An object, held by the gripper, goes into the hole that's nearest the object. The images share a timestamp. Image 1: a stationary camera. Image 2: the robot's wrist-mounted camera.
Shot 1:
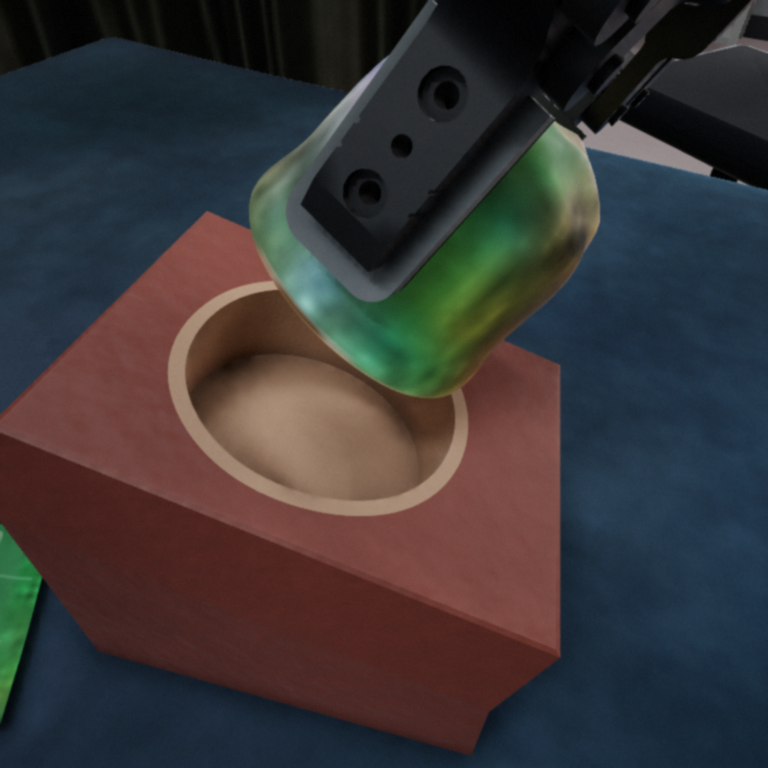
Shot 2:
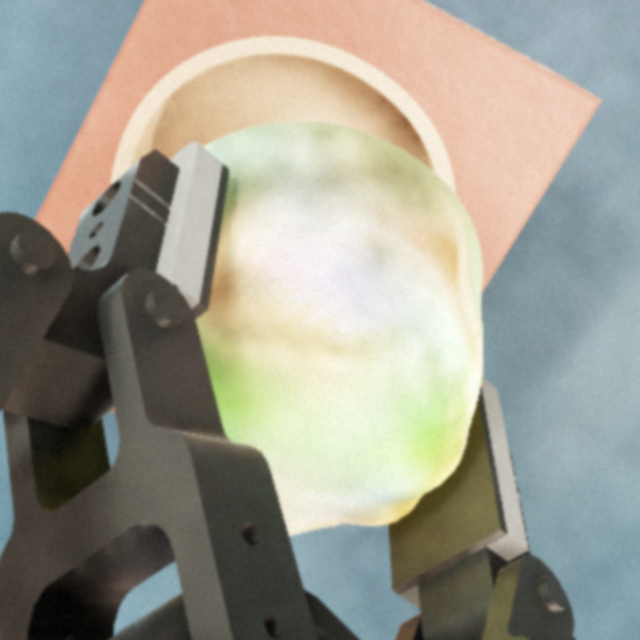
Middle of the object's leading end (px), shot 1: (360, 288)
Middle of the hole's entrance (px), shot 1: (328, 380)
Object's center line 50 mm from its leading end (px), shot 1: (542, 109)
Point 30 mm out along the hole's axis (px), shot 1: (370, 279)
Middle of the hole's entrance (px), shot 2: (280, 206)
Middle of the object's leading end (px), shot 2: (310, 249)
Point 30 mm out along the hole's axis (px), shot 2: (271, 250)
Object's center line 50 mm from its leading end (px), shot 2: (287, 470)
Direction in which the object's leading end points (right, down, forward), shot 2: [0.09, -0.57, 0.82]
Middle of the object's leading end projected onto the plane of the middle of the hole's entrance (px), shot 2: (313, 217)
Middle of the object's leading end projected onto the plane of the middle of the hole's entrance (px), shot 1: (331, 360)

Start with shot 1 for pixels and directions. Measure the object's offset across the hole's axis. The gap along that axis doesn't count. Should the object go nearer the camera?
Yes

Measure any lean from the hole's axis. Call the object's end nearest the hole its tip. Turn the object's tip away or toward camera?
away

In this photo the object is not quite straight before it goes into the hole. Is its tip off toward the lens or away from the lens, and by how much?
Toward the lens, 8.6°

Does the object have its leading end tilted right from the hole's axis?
No
